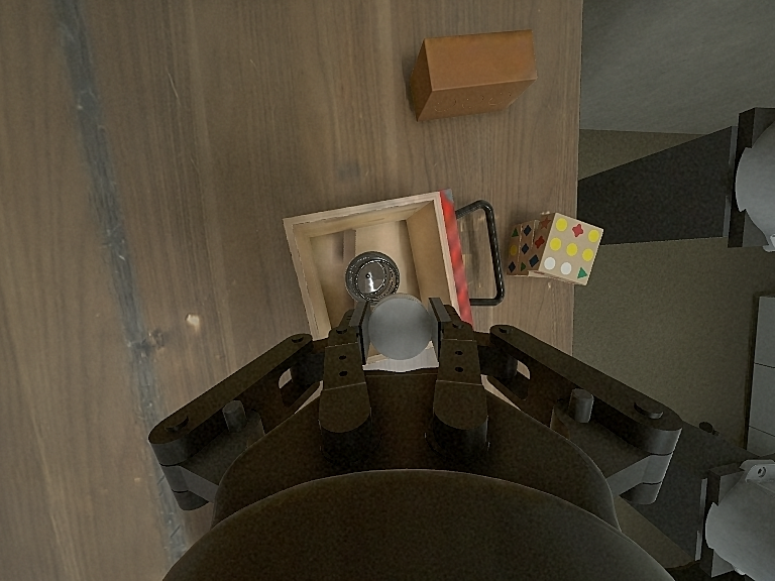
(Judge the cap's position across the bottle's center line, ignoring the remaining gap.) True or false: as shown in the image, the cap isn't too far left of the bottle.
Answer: True

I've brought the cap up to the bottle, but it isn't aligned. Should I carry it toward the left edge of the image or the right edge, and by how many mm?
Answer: The left edge, 10.2 mm

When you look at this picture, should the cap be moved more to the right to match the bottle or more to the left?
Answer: left

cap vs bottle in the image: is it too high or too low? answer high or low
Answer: low

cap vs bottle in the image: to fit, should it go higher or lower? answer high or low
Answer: high

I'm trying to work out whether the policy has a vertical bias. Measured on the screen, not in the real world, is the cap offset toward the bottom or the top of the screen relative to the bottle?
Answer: Bottom

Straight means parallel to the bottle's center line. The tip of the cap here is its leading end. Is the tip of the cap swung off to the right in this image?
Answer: Yes.

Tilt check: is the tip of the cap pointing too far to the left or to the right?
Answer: right
